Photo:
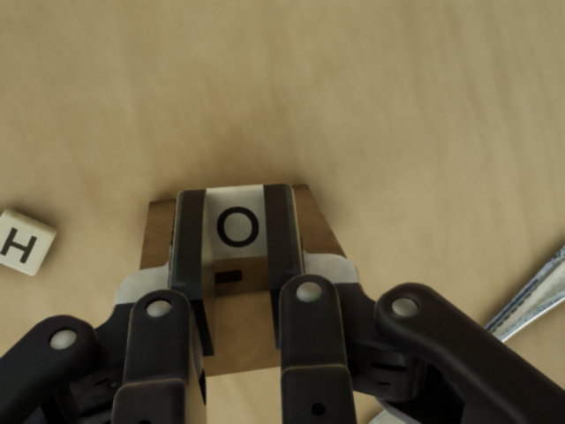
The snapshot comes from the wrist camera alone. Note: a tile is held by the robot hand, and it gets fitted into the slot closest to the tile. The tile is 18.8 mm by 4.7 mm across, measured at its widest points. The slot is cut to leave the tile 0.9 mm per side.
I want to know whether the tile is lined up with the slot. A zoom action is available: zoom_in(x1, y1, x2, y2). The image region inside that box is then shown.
zoom_in(90, 130, 380, 420)
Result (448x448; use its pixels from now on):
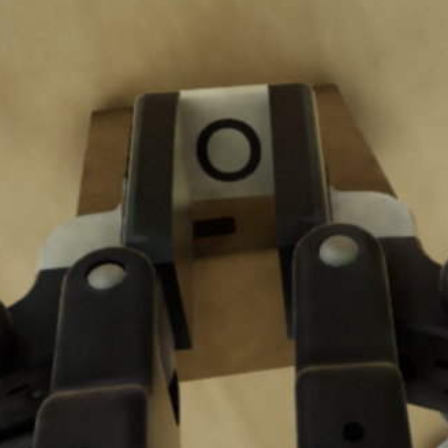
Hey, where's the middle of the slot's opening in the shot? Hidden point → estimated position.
x=176, y=231
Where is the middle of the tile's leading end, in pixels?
x=233, y=193
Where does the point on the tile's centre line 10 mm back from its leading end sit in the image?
x=227, y=140
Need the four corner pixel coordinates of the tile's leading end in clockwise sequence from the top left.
x=180, y=192, x=287, y=183, x=287, y=195, x=178, y=203
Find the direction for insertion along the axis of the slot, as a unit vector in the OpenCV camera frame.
[0.07, 0.93, 0.37]
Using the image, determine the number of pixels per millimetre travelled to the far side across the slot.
2.7
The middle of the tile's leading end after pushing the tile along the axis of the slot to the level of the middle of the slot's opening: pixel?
x=236, y=220
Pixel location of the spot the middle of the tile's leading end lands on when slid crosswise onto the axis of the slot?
x=172, y=204
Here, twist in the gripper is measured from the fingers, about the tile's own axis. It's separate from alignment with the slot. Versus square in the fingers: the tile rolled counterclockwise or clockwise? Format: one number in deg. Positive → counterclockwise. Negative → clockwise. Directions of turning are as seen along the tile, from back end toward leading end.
-1
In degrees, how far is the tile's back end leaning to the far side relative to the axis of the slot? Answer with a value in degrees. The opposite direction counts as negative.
1
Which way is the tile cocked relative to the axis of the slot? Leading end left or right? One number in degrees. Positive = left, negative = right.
0
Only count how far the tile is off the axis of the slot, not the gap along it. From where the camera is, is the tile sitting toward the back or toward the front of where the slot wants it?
back
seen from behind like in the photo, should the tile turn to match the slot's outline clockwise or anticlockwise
anticlockwise
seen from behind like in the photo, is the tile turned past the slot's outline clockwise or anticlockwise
clockwise
